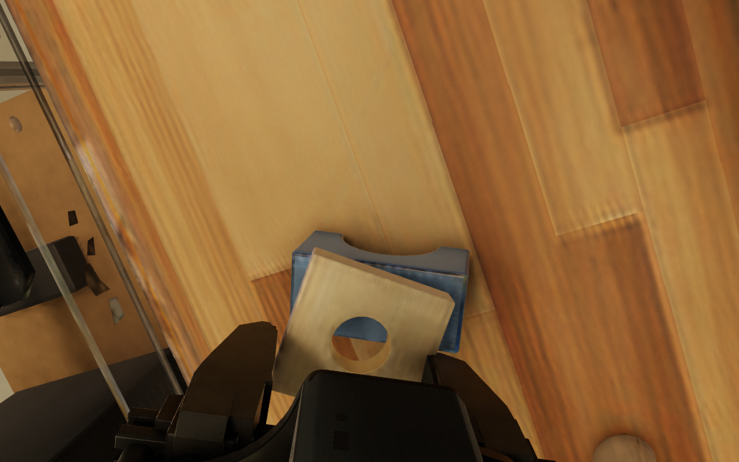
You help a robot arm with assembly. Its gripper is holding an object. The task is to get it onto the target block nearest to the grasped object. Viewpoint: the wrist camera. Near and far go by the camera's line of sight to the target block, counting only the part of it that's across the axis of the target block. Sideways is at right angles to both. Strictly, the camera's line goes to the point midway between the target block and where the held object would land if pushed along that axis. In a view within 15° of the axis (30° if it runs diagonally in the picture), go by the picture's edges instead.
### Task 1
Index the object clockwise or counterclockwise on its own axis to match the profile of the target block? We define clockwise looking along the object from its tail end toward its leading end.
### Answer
counterclockwise

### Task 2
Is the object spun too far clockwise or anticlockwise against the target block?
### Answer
clockwise

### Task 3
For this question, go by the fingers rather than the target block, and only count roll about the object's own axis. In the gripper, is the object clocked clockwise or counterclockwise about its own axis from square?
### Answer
clockwise

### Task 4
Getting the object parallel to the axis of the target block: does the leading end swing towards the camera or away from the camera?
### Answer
towards

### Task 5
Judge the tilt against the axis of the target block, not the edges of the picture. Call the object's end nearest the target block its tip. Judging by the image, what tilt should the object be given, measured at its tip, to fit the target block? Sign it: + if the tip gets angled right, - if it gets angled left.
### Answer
11°

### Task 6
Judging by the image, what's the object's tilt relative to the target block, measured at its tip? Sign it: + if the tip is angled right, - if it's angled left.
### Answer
-11°

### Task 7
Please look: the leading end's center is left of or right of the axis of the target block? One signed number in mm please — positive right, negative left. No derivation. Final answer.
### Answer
0

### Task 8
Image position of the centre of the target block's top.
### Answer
(374, 303)

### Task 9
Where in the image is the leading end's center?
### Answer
(360, 332)

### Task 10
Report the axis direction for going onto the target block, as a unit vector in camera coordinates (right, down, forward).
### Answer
[0.15, -0.26, 0.95]

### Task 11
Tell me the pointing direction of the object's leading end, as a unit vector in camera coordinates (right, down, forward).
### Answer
[-0.10, -0.16, 0.98]

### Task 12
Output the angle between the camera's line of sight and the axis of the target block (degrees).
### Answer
25

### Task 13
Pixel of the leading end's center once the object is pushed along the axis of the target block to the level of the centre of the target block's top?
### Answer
(373, 304)

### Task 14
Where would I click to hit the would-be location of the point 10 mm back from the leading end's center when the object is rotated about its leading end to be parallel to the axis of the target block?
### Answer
(353, 347)

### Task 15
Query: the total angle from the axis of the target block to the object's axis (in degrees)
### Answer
16
